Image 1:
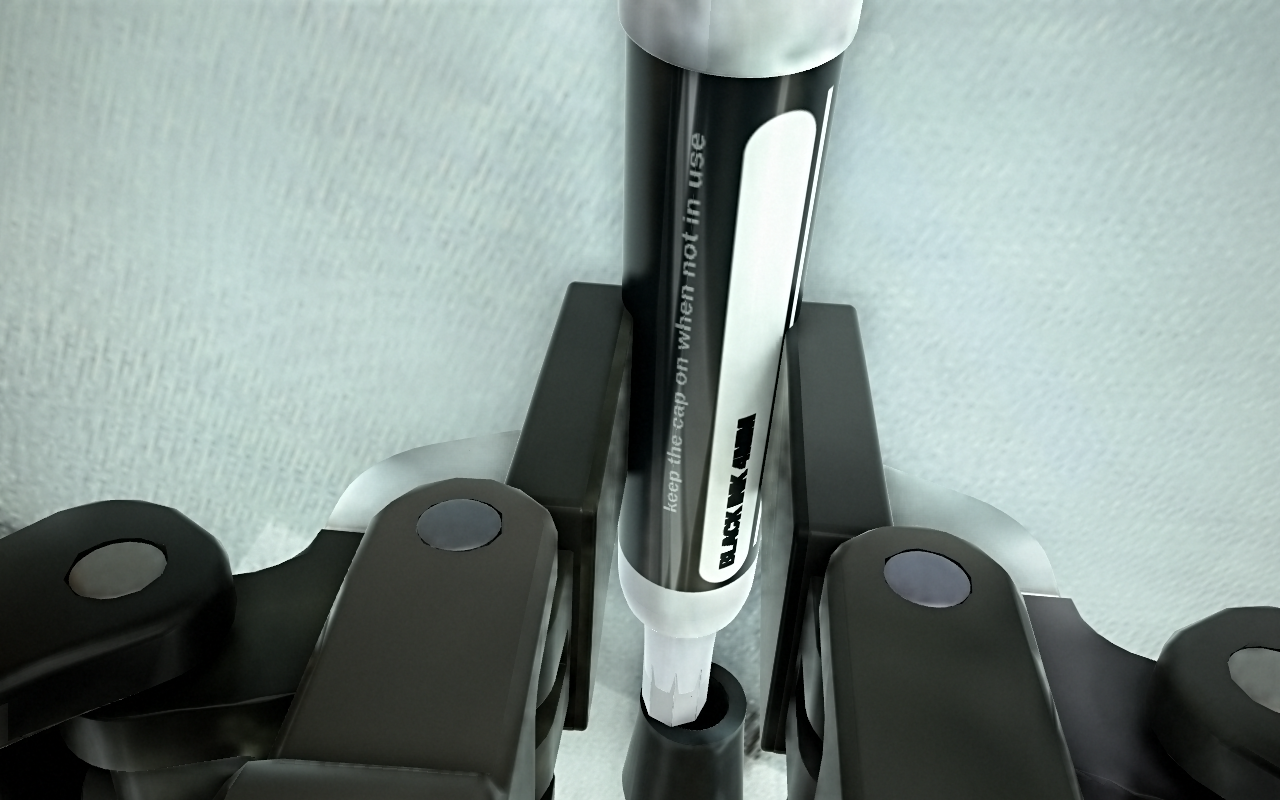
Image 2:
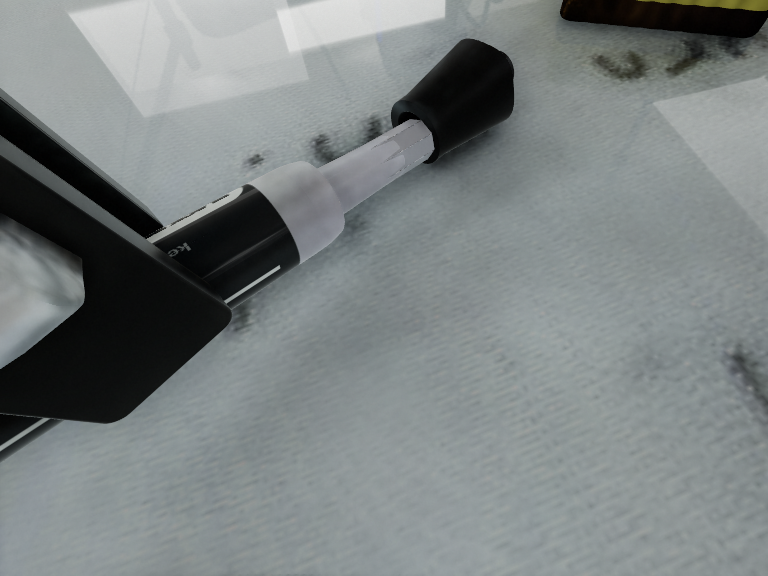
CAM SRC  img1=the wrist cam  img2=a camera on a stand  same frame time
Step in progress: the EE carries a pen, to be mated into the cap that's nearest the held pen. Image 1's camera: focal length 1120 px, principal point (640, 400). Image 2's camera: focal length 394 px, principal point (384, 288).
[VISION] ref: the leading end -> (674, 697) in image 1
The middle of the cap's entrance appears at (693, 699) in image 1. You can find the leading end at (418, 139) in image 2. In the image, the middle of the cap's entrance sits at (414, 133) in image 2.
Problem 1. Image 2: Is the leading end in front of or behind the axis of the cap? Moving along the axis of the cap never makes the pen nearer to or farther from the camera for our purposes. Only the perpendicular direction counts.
in front
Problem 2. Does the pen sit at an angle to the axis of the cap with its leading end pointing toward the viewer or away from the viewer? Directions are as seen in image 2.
away
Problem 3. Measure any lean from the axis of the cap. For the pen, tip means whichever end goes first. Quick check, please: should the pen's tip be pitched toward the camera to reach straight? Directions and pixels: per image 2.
Yes
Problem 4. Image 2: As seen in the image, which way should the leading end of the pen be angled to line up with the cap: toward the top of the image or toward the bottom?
top
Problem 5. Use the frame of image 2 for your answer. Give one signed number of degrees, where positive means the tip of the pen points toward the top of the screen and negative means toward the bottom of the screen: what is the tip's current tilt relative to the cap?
-5
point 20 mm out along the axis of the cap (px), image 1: (705, 603)
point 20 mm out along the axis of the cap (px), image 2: (347, 184)
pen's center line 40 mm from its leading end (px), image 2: (263, 231)
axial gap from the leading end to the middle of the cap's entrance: 1.4 mm
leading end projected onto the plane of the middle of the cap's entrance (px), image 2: (423, 136)
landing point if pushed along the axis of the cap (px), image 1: (673, 703)
